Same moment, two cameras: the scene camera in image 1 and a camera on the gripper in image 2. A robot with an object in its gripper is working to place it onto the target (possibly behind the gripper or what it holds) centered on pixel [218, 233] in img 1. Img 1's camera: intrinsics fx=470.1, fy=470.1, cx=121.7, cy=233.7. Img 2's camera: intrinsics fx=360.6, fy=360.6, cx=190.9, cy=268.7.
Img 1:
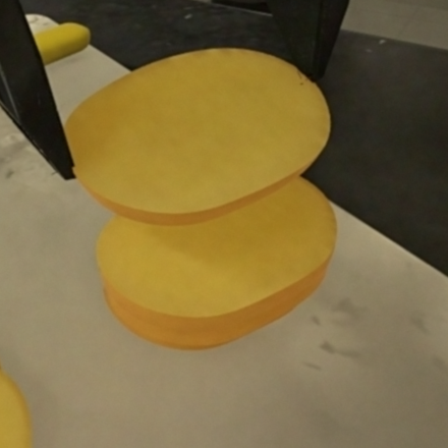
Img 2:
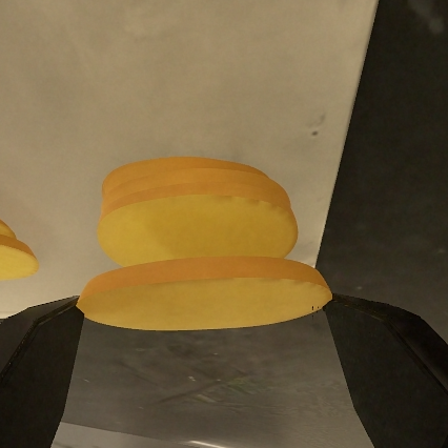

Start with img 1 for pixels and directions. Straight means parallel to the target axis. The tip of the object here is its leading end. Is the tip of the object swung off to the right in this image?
No.
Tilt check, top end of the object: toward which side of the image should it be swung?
Left
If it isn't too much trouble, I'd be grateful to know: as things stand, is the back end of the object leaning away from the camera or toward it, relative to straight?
Toward
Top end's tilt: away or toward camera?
toward
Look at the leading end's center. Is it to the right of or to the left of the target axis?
Left
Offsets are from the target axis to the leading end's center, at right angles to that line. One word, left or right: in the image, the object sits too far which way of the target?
left
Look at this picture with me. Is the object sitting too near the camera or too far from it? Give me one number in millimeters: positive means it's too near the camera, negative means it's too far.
-11.1 mm
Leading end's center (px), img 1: (196, 137)
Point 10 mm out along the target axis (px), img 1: (220, 209)
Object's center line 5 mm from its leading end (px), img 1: (198, 123)
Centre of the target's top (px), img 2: (198, 246)
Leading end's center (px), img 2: (203, 291)
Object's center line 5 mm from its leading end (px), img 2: (204, 307)
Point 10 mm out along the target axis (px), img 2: (200, 269)
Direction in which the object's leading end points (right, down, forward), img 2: [-0.04, -0.93, 0.38]
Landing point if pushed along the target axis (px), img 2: (199, 222)
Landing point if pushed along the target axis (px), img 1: (195, 205)
